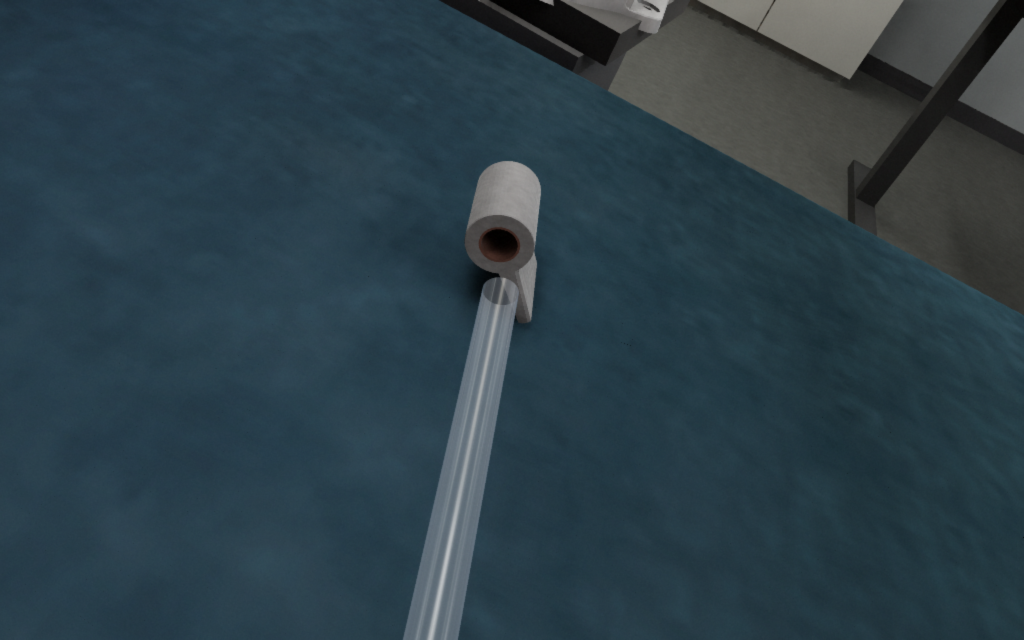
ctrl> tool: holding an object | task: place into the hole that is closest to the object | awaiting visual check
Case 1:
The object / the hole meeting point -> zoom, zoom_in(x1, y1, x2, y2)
zoom_in(410, 200, 620, 410)
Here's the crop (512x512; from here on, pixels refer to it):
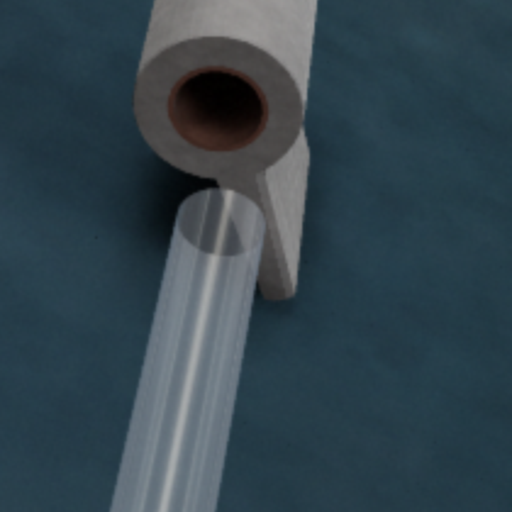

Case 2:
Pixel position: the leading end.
(221, 222)

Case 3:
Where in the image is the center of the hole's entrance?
(217, 109)

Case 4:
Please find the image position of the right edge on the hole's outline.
(262, 117)

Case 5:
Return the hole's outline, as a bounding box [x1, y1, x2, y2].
[173, 71, 262, 146]

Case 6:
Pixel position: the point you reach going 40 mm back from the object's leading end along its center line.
(171, 467)

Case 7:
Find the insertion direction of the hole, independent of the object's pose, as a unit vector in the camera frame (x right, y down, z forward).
[0.08, -0.62, 0.78]

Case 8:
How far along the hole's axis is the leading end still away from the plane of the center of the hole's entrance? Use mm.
20.1 mm

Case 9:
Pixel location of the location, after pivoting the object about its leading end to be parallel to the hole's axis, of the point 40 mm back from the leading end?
(185, 445)

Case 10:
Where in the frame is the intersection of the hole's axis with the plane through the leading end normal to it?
(202, 200)

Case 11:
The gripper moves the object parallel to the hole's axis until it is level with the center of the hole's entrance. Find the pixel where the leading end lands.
(235, 131)

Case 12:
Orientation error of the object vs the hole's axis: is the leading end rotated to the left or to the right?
Right

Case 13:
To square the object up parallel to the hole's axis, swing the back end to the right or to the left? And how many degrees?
Right, 2°

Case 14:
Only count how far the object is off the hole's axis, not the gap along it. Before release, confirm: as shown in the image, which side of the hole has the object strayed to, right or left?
Right

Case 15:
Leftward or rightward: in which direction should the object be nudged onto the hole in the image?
Leftward

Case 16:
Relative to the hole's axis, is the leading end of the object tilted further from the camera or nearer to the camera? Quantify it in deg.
Nearer, 5°

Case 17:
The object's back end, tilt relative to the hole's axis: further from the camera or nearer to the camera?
Further

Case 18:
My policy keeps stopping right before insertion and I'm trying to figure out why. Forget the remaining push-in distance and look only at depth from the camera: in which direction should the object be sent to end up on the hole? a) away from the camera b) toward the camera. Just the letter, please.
b

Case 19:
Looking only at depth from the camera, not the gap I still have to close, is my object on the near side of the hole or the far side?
It's on the far side.
